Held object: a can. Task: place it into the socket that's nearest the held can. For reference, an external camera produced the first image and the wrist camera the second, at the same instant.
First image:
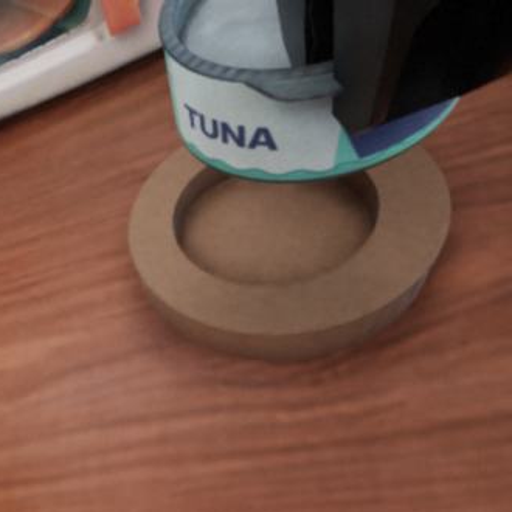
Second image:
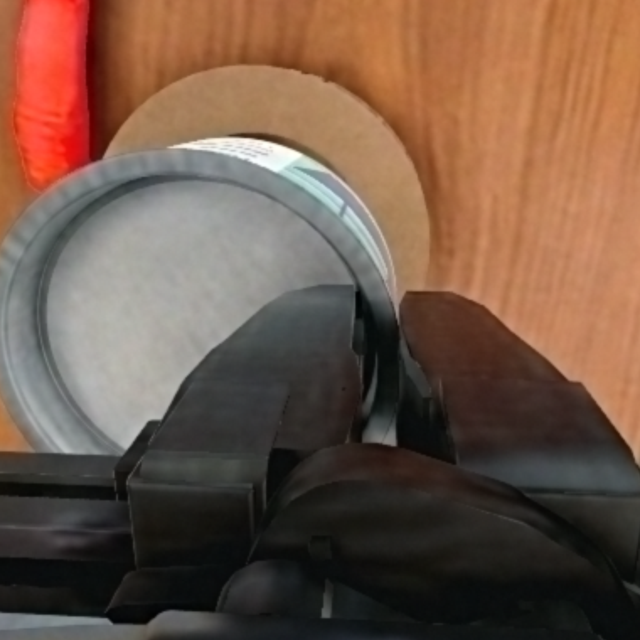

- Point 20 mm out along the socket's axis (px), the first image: [266, 171]
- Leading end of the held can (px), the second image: [240, 294]
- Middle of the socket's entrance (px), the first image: [266, 208]
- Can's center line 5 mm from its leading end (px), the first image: [304, 77]
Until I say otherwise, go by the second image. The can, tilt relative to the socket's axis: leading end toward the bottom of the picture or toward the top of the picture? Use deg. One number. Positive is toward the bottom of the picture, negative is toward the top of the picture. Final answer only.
0.1
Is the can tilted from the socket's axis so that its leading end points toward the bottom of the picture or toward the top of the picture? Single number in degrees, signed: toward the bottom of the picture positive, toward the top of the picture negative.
0.1
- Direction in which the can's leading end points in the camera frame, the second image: [0.07, -0.28, 0.96]
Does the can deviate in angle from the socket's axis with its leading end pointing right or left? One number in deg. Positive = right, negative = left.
-0.1
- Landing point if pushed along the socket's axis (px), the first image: [293, 222]
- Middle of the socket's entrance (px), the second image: [257, 245]
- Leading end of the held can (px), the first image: [302, 93]
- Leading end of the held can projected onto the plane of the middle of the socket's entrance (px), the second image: [288, 229]
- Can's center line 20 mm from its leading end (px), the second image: [211, 333]
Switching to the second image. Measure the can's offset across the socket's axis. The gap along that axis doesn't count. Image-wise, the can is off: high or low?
High
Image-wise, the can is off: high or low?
High
